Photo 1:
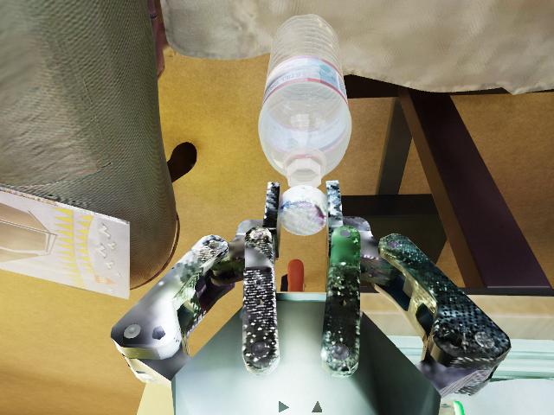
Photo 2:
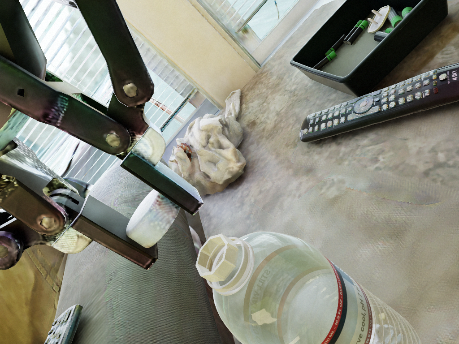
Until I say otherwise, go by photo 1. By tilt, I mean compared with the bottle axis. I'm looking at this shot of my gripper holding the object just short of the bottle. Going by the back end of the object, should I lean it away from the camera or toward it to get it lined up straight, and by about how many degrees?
Away from the camera, 9.6°
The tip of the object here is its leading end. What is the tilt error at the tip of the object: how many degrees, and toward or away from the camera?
9.6° away from the camera
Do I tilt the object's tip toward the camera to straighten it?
Yes.
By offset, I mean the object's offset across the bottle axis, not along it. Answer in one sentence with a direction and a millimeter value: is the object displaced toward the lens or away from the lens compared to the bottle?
It is displaced 6.0 mm toward the lens.
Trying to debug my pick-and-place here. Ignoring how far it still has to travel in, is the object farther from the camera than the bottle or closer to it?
Closer
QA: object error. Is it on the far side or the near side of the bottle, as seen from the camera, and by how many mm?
Near side, 6.0 mm
